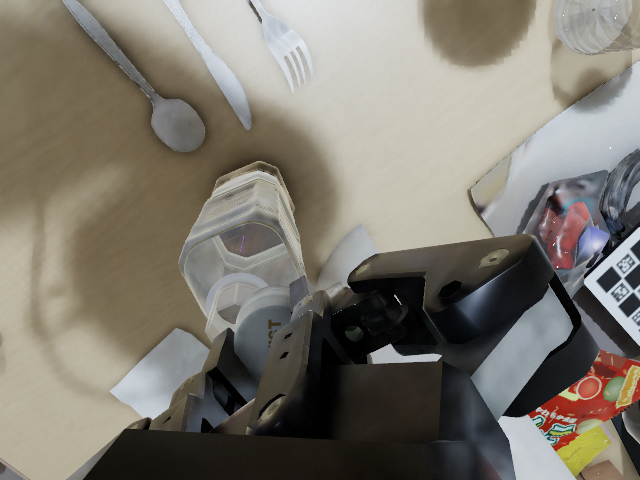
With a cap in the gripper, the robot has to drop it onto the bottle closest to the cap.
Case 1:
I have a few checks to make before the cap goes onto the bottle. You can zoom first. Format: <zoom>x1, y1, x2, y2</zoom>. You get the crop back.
<zoom>180, 200, 400, 420</zoom>
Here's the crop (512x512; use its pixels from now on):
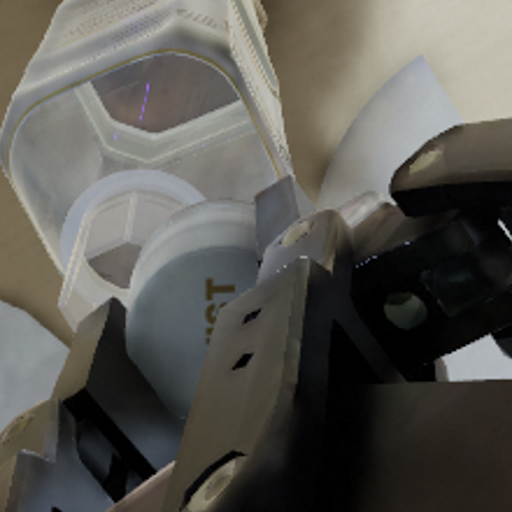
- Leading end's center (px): x=220, y=287
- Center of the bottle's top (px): x=133, y=301
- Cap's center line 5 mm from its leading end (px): x=220, y=297
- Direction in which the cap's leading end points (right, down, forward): [-0.10, -0.16, 0.98]
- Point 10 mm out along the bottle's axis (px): x=129, y=332
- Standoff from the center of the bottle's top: 5.9 mm
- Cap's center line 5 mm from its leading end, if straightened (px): x=220, y=303
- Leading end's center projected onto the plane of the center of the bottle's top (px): x=220, y=270
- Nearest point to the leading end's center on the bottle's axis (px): x=131, y=319

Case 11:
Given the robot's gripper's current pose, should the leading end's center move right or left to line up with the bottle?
Left

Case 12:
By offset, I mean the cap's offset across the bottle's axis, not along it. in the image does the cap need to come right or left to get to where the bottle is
left

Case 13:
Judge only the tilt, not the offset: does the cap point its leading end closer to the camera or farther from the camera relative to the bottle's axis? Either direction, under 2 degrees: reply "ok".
Farther

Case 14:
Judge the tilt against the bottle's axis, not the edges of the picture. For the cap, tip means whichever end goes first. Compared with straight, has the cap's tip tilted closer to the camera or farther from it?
Farther from the camera.

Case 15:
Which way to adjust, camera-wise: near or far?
Far.
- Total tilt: 11 degrees
